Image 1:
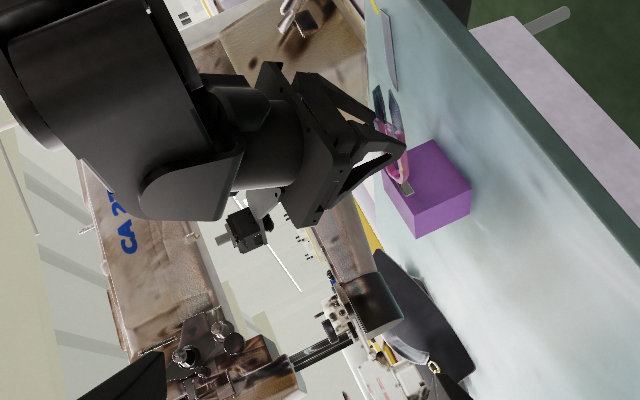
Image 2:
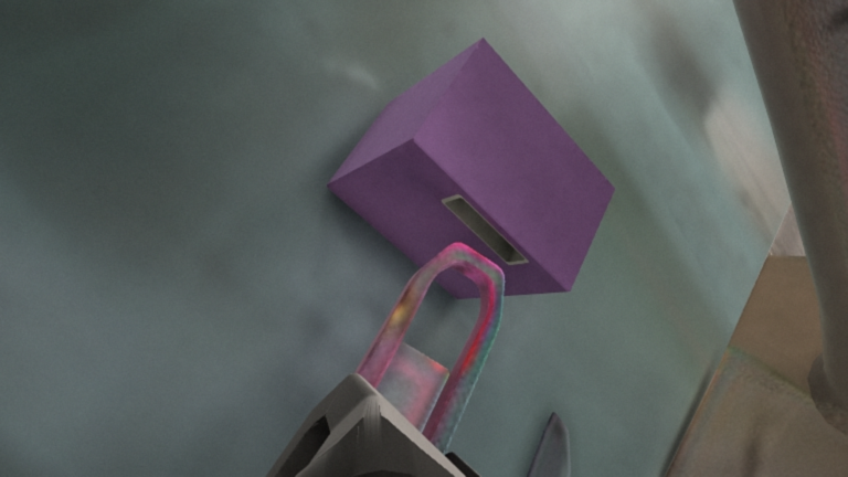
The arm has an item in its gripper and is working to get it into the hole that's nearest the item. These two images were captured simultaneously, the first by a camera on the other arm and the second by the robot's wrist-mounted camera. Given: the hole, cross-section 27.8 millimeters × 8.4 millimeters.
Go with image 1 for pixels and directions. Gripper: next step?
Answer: Twist the item 16.5° clockwise, as seen from its rear end. Shift the item 3.3 mm to the right and 1.7 mm away from the viewer. Then slide it straight in.

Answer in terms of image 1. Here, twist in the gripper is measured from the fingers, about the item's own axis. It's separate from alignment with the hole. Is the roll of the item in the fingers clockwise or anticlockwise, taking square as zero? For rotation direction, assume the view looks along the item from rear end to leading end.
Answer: anticlockwise
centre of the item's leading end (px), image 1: (397, 177)
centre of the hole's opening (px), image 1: (402, 182)
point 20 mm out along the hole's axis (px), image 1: (400, 169)
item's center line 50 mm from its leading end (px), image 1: (391, 140)
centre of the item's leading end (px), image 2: (477, 258)
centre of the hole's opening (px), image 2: (485, 231)
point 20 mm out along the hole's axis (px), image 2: (454, 288)
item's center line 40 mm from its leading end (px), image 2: (410, 390)
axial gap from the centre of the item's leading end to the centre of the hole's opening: 10.4 mm
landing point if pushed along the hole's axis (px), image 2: (492, 229)
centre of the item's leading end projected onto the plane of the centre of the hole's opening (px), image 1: (398, 184)

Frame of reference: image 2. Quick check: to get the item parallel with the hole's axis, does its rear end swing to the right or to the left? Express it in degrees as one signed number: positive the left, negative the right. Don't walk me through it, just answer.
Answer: +1.6

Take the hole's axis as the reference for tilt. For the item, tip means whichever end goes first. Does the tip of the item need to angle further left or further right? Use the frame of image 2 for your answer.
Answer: Further right

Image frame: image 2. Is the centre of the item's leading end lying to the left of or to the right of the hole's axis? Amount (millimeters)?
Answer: right, 1.5 mm
